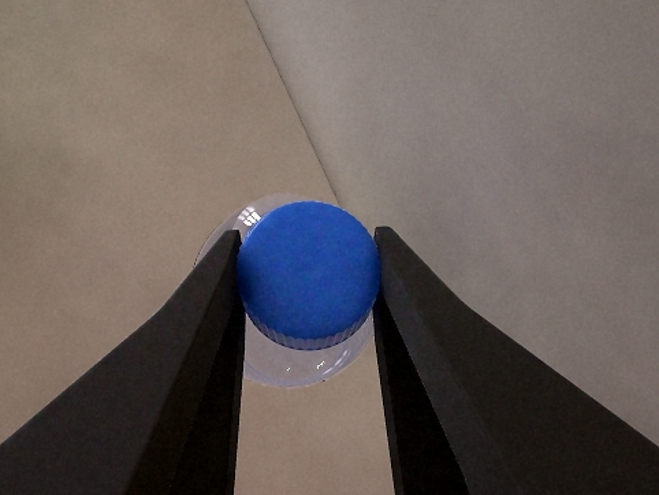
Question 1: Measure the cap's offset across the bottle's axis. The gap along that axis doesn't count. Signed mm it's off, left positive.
-6 mm

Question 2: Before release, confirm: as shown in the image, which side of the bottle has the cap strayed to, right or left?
Right

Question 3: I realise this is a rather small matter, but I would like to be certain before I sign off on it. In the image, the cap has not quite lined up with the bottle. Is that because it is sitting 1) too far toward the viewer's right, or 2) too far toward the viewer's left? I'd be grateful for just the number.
1

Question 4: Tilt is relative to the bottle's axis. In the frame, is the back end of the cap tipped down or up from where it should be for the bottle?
up

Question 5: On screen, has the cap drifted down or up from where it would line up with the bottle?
Down

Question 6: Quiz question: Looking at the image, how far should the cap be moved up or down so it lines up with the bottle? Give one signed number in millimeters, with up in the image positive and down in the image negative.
+11 mm

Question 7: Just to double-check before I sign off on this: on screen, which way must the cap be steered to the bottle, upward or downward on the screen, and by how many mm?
Upward, 11 mm
